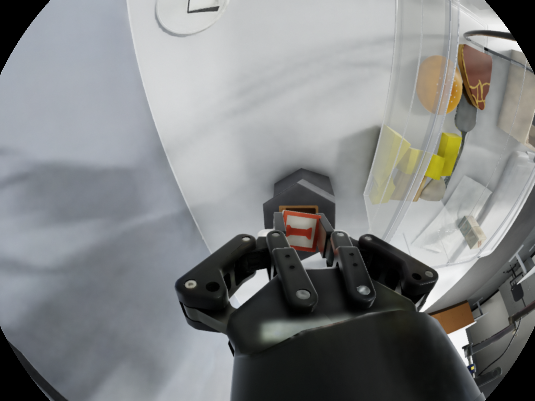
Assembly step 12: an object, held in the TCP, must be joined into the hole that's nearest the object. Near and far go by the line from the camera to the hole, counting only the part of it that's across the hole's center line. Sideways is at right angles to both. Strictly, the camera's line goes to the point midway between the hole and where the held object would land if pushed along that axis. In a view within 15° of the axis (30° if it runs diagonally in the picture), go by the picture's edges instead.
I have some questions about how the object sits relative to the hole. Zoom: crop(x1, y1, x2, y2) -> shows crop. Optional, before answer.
crop(260, 180, 360, 280)
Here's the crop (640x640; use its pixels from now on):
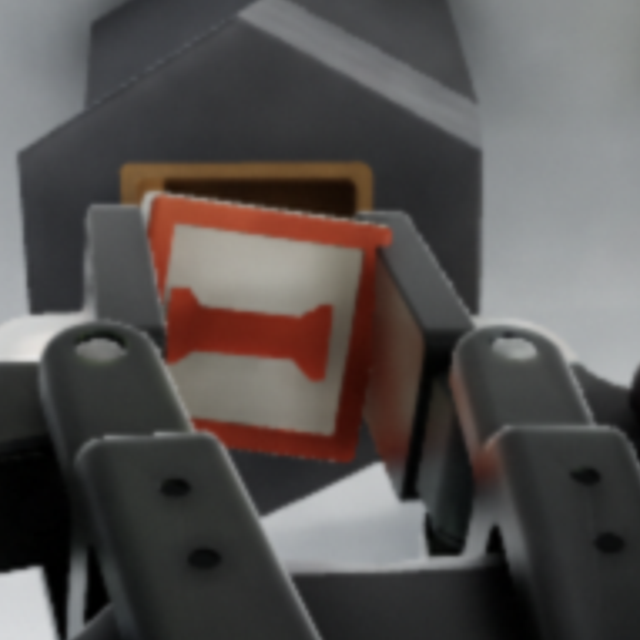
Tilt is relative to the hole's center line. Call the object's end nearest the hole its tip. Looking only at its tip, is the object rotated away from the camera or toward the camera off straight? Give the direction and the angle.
Away from the camera, 20°
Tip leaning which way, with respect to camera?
Away from the camera.
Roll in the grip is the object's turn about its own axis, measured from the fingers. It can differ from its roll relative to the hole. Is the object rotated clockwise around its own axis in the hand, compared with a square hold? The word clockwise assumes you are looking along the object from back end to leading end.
Yes
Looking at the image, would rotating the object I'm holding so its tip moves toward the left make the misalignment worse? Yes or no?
Yes
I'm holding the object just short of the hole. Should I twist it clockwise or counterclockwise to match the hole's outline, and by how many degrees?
Counterclockwise, 10 degrees.
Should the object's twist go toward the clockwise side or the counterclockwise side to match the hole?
counterclockwise
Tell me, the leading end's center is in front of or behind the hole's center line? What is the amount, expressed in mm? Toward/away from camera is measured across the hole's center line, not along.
Behind, 0.3 mm
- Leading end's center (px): (231, 307)
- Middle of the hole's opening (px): (246, 285)
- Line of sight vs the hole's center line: 20 degrees
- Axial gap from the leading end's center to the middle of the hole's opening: 10.5 mm
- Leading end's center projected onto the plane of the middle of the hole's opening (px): (243, 285)
